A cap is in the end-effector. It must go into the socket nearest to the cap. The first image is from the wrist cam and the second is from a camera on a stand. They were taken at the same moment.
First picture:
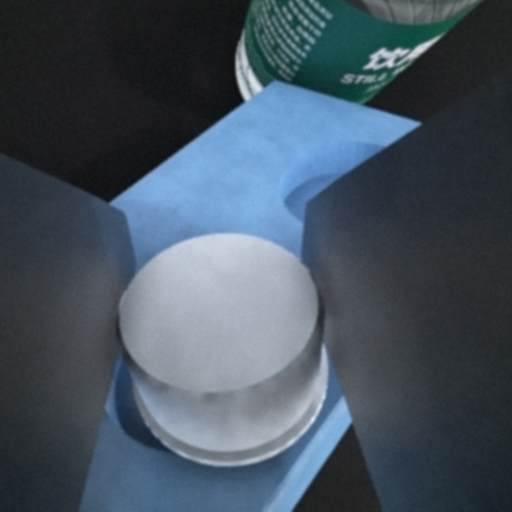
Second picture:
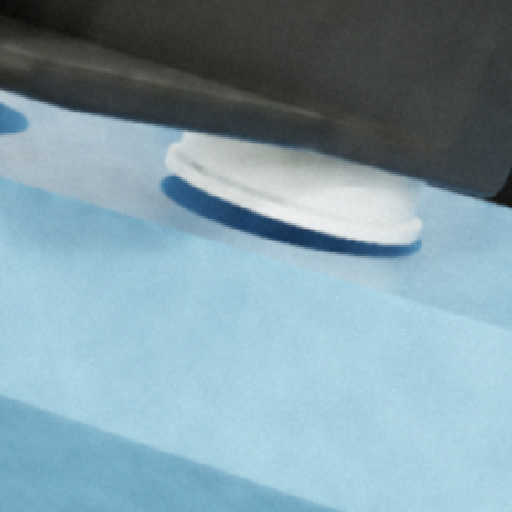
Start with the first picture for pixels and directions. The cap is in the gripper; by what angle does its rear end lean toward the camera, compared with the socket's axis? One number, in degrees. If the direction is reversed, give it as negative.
-4
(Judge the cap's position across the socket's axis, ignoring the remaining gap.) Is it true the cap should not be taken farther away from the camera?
No
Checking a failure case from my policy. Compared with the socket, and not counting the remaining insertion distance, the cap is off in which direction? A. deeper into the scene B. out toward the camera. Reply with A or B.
B
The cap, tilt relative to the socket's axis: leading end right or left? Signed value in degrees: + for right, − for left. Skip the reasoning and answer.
-1
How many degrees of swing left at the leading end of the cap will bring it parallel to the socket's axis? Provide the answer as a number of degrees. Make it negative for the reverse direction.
-1
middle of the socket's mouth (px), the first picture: (189, 353)
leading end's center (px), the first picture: (228, 365)
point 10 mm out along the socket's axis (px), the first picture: (179, 324)
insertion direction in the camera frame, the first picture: [0.13, 0.66, 0.74]
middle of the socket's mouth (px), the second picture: (290, 212)
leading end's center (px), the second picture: (291, 197)
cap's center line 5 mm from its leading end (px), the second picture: (304, 158)
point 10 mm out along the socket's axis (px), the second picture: (309, 136)
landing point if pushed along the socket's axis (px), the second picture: (284, 226)
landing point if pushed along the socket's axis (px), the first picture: (230, 375)
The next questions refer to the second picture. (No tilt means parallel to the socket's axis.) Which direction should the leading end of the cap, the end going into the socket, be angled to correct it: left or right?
right
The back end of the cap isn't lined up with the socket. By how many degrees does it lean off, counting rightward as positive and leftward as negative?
+4°
